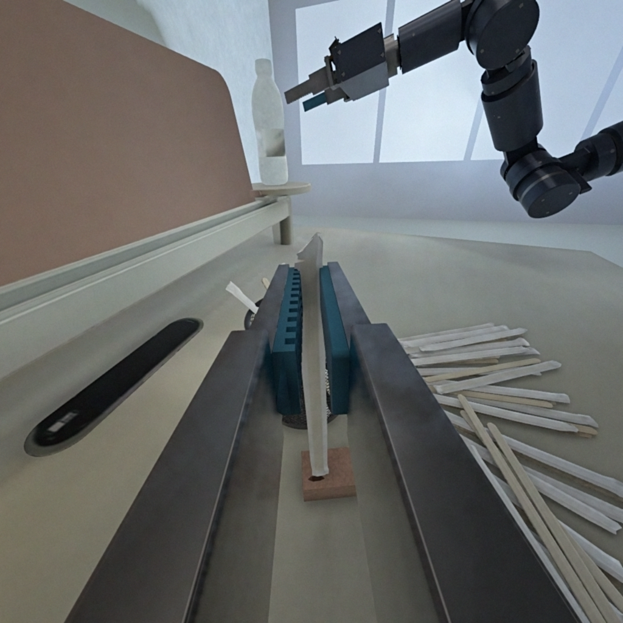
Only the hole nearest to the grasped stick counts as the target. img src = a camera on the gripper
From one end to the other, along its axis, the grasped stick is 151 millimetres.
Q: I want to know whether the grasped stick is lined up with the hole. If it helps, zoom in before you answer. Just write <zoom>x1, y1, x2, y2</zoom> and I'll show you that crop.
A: <zoom>270, 410, 370, 510</zoom>
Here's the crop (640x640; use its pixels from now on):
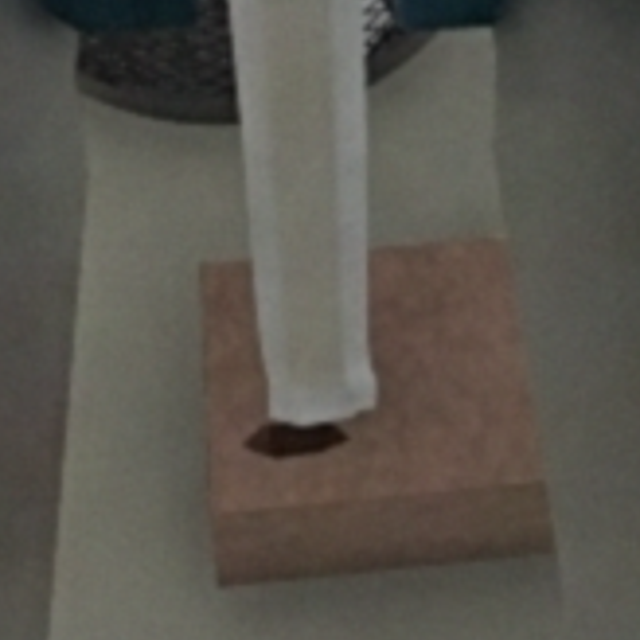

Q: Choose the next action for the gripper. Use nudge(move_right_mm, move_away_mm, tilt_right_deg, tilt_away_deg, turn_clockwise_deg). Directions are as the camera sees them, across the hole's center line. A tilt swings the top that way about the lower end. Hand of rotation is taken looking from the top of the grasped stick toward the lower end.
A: nudge(-2.7, 5.3, 1, 0, 0)
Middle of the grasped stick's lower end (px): (321, 410)
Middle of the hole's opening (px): (296, 438)
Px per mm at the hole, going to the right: 9.3
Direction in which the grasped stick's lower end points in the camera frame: [0.04, 0.84, 0.54]
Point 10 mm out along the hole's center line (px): (295, 391)
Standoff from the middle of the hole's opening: 17.4 mm
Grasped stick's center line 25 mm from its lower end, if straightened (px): (319, 273)
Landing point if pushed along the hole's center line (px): (323, 493)
